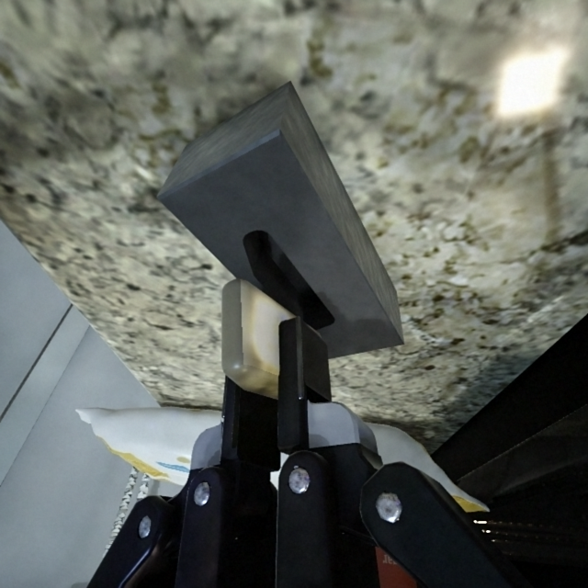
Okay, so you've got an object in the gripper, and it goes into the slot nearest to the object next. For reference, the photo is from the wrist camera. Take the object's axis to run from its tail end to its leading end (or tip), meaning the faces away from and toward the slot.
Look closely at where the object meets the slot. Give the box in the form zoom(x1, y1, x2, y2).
zoom(70, 160, 330, 420)
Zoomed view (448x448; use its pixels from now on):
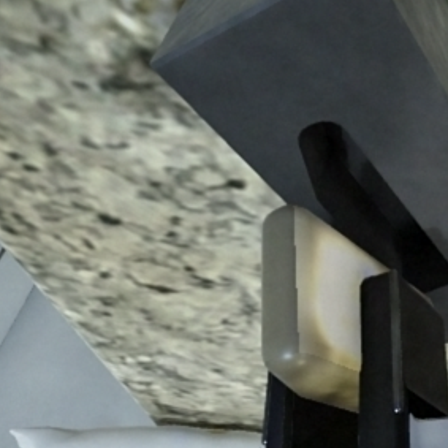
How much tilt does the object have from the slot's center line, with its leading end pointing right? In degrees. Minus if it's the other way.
-11.7
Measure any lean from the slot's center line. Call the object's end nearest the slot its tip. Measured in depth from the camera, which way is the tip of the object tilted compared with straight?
Toward the camera
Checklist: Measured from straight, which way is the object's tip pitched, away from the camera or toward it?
The tip is pitched 7.5° toward the camera.
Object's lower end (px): (349, 266)
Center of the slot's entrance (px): (375, 222)
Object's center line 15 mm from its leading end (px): (355, 337)
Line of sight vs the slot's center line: 50.1°
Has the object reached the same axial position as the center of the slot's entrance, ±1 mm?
No
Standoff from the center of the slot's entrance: 11.6 mm
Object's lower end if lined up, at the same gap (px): (370, 267)
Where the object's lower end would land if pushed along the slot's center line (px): (355, 222)
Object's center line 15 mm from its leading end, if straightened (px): (339, 332)
